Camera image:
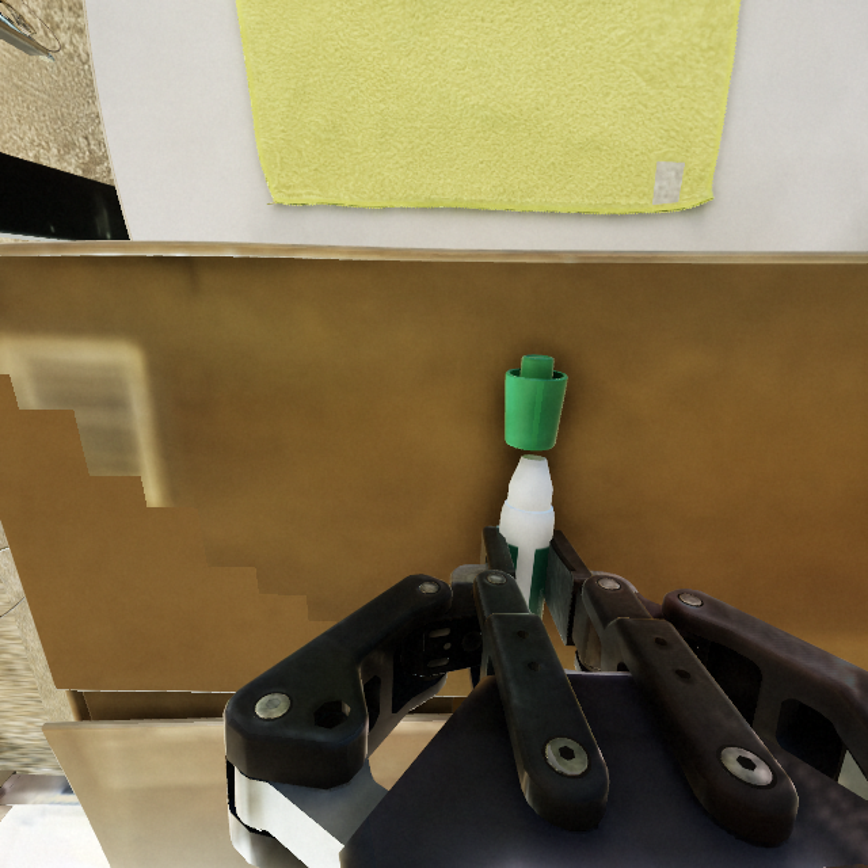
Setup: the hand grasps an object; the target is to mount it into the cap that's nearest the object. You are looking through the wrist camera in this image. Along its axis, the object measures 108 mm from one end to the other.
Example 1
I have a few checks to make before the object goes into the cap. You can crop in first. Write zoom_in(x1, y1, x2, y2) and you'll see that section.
zoom_in(430, 380, 640, 590)
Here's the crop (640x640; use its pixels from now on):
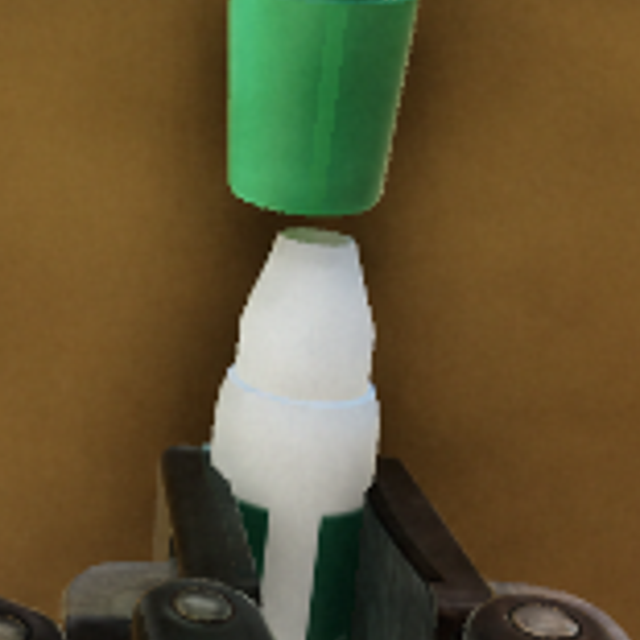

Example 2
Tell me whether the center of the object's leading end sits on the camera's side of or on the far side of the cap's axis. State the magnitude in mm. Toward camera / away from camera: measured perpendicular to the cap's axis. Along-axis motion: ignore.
0.3 mm to the camera's side

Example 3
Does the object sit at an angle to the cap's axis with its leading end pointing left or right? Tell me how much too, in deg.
0.8° right

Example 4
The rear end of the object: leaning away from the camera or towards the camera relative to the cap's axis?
towards

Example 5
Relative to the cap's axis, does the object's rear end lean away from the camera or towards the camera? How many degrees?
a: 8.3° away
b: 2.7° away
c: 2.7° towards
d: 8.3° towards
d
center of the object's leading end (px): [317, 237]
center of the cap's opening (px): [304, 190]
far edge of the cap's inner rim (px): [306, 170]
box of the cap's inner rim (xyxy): [235, 169, 373, 214]
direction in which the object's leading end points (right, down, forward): [0.07, -0.98, -0.18]
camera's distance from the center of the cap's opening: 15.5 cm
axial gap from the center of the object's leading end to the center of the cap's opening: 5.1 mm
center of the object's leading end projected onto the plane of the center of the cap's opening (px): [322, 193]
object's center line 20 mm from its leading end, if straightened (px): [300, 401]
